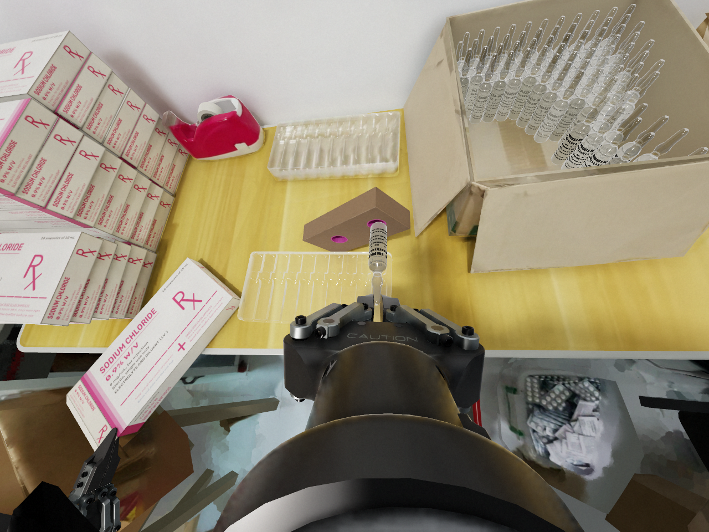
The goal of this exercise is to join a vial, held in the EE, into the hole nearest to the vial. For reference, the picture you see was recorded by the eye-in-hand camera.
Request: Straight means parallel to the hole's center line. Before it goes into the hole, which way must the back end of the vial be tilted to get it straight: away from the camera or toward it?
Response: The back end must be tilted 18° away from the camera.

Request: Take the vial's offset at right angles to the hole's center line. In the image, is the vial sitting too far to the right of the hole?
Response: Yes

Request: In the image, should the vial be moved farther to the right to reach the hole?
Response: No
